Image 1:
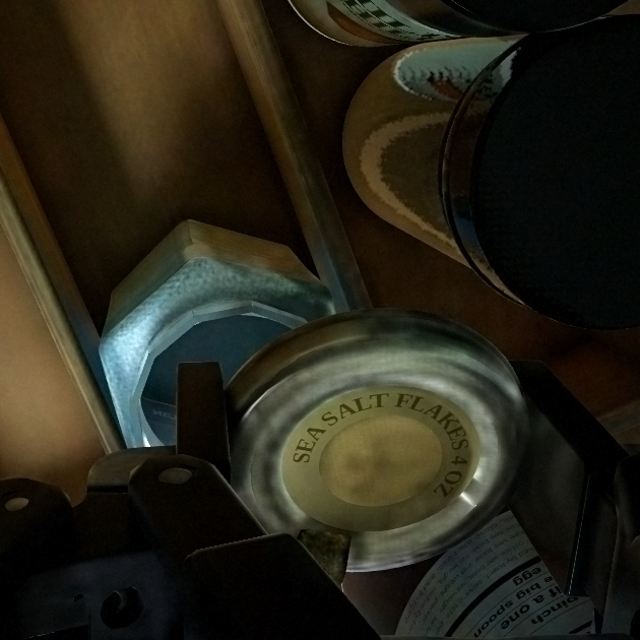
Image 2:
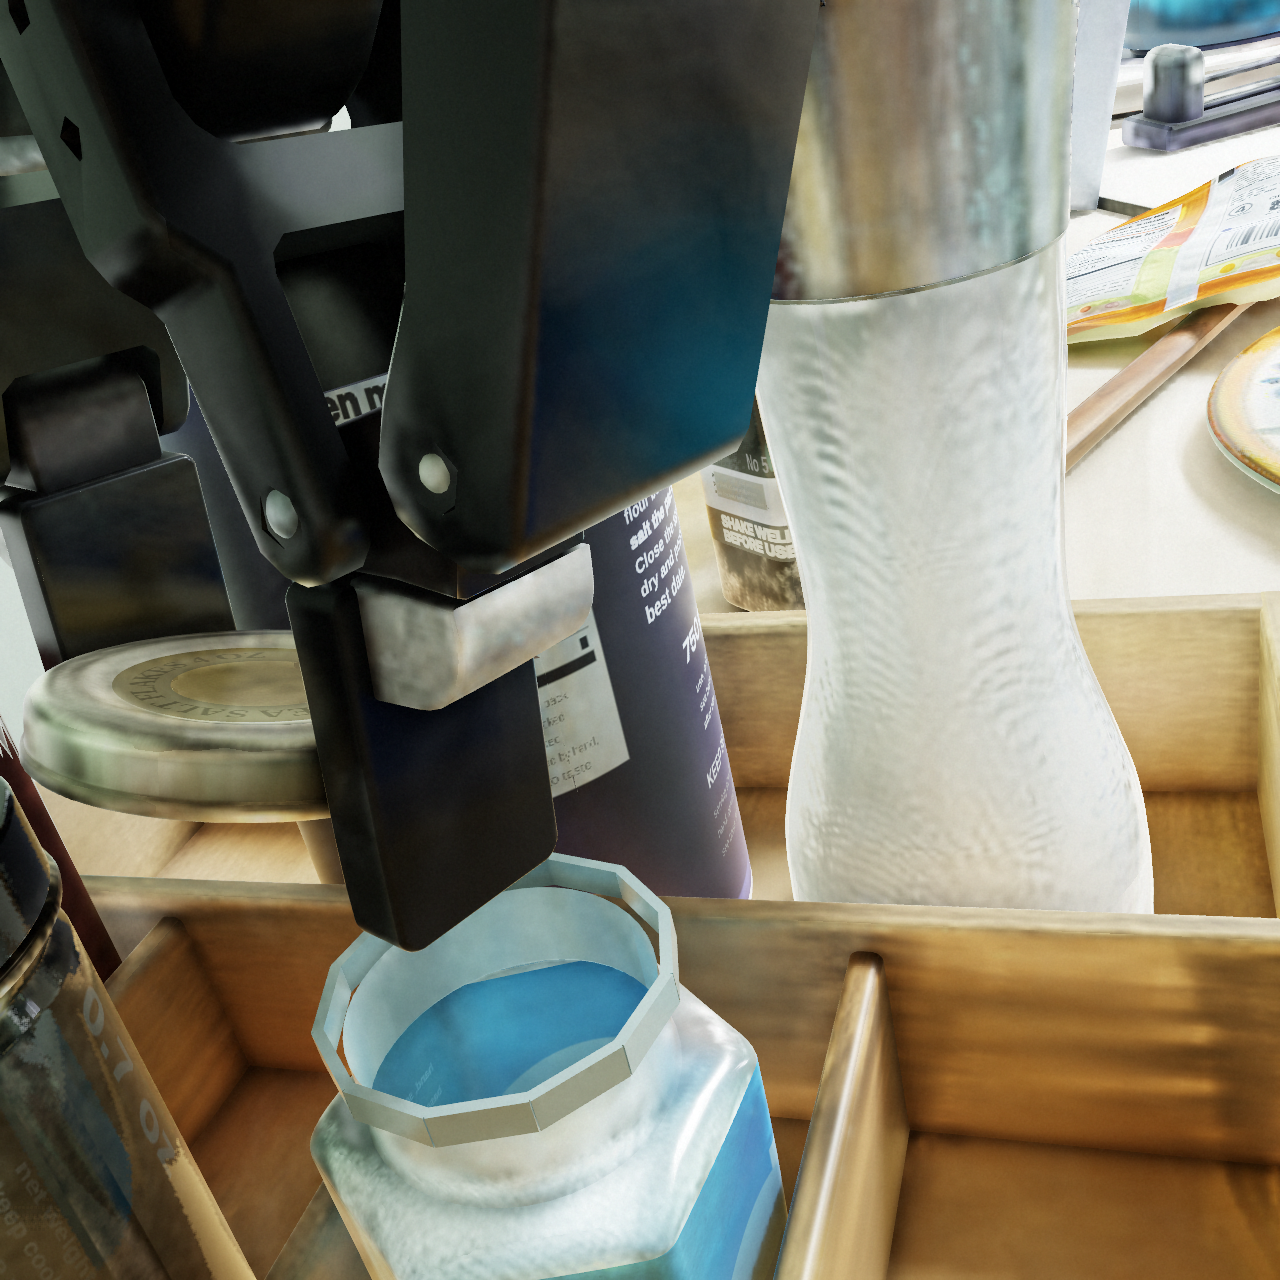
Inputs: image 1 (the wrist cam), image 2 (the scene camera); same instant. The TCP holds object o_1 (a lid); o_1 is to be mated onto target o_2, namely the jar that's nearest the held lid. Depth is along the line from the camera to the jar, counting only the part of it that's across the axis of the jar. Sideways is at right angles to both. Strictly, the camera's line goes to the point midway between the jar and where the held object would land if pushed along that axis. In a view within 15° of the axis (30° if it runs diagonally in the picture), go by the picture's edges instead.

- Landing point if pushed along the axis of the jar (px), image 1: [326, 378]
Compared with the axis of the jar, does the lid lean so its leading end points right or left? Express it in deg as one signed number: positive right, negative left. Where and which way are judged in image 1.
10
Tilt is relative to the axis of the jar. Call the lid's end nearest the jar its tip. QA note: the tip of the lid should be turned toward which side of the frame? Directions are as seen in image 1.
Left
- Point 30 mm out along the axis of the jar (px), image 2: [422, 754]
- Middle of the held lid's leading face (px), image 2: [274, 741]
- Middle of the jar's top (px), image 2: [494, 969]
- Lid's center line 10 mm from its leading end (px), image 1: [377, 480]
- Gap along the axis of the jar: 31.9 mm
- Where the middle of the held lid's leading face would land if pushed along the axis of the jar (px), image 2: [361, 963]
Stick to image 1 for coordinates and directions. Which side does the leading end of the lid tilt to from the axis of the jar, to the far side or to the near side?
Near side
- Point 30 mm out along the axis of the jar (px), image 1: [262, 475]
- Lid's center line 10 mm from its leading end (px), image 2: [273, 652]
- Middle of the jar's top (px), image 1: [241, 414]
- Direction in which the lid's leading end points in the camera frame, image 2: [-0.06, 0.97, 0.22]
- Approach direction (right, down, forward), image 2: [0.20, 0.87, 0.46]
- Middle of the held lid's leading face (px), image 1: [365, 436]
